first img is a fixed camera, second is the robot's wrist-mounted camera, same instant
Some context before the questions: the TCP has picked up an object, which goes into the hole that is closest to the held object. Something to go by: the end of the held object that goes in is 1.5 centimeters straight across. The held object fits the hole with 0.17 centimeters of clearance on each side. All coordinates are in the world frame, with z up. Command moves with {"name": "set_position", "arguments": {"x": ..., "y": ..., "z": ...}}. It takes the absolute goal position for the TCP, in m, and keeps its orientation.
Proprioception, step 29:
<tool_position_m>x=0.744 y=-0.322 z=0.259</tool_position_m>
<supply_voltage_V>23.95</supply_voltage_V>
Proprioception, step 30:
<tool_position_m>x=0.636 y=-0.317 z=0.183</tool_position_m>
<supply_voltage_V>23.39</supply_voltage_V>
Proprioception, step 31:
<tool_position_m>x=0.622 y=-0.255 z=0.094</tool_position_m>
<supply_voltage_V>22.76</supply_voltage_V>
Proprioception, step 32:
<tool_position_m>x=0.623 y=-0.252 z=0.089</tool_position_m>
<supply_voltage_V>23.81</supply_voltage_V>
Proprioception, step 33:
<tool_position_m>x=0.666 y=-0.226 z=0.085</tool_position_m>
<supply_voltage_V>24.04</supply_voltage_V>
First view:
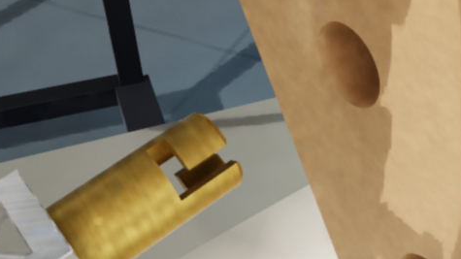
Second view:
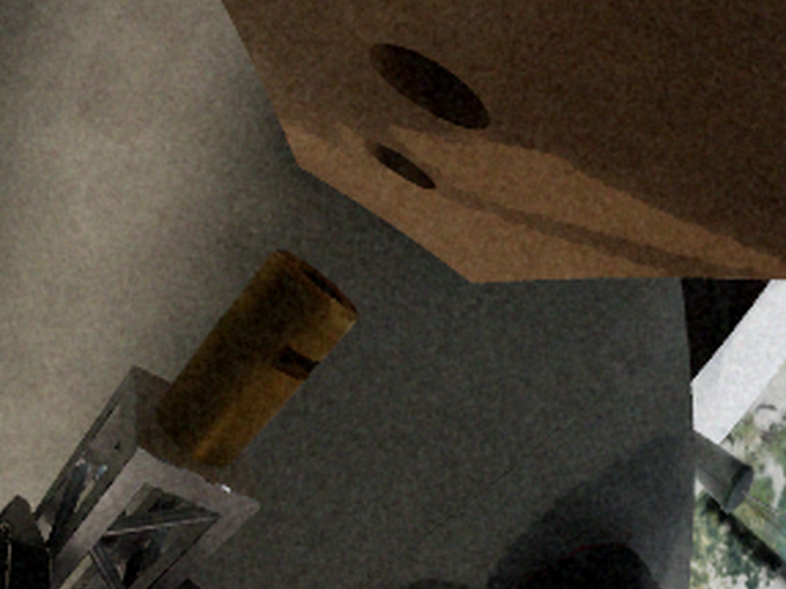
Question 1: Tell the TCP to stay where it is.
{"name": "set_position", "arguments": {"x": 0.666, "y": -0.226, "z": 0.085}}
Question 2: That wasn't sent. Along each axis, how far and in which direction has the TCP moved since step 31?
x=0.044 y=0.029 z=-0.009
